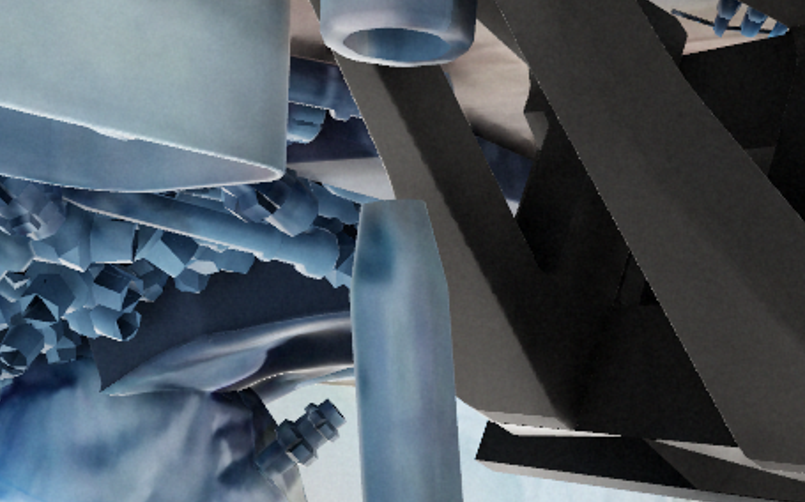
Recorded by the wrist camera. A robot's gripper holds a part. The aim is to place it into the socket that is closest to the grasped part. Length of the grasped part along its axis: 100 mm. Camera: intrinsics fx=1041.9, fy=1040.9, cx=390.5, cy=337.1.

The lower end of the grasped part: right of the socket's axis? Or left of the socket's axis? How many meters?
0.000 m
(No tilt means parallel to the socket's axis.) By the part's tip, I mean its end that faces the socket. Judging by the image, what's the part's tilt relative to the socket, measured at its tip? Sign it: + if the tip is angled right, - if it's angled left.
-7°
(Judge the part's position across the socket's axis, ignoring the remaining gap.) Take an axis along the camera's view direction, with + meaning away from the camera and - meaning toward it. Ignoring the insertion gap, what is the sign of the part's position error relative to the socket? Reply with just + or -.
+
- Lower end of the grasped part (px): (392, 204)
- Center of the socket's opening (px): (396, 44)
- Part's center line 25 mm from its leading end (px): (408, 441)
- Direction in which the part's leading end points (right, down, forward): [-0.07, -1.00, 0.02]
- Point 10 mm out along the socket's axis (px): (391, 146)
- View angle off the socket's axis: 73°
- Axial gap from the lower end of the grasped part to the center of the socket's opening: 0.014 m
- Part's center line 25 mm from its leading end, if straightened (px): (381, 442)
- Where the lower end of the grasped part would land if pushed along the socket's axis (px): (399, 67)
